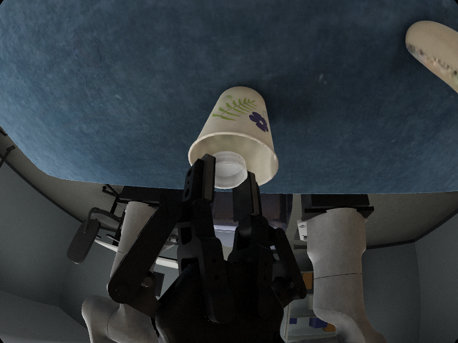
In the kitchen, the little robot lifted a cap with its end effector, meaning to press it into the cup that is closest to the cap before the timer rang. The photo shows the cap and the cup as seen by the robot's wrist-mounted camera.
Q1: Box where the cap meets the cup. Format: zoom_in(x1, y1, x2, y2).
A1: zoom_in(120, 60, 310, 250)
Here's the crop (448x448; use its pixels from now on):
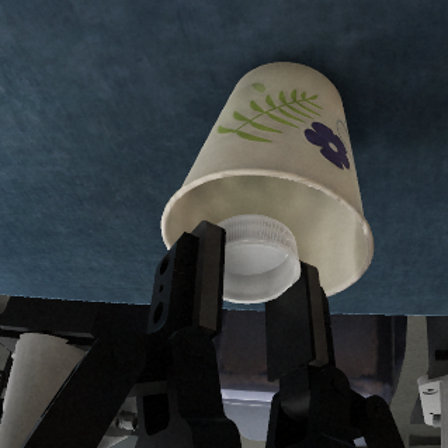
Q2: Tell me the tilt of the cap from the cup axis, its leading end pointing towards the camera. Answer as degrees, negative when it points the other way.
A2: -5.3
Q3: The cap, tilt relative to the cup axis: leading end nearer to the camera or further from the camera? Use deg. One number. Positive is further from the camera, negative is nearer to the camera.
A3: +5.3
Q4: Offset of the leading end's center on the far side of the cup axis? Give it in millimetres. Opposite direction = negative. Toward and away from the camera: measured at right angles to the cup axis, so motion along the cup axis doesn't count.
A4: -5
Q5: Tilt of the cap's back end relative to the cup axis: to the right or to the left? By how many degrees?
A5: Right, 10.3°
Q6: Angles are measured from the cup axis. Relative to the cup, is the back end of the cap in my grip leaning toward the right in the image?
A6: Yes
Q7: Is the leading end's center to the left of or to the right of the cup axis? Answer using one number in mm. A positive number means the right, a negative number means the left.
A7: -6
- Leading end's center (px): (248, 244)
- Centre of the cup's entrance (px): (265, 248)
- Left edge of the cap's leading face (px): (203, 243)
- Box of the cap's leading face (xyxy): [203, 211, 294, 272]
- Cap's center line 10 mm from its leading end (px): (250, 267)
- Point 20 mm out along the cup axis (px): (258, 297)
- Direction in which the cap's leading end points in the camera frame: [-0.06, -0.77, 0.64]
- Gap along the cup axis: 3 mm
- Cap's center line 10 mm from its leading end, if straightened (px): (244, 268)
